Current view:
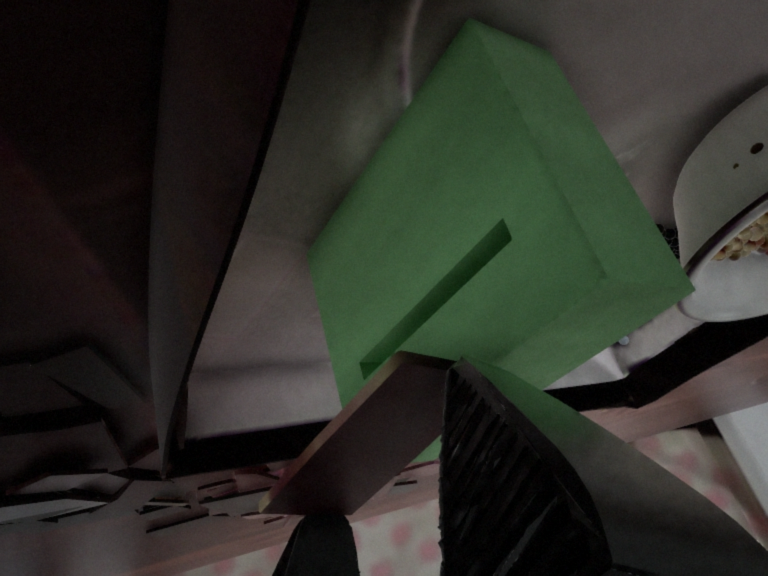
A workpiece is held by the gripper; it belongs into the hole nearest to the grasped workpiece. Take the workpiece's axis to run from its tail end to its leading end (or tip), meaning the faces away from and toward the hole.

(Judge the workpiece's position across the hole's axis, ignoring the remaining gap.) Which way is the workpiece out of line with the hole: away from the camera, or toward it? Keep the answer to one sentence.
It is out of line toward the camera.
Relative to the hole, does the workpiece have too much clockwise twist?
No.
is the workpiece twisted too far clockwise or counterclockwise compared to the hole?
counterclockwise
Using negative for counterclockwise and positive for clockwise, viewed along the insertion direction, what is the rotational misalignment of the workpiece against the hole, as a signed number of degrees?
-7°
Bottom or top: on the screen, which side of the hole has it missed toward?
bottom
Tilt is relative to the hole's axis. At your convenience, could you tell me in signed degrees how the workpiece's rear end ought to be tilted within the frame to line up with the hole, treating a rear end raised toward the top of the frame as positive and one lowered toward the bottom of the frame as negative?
-8°
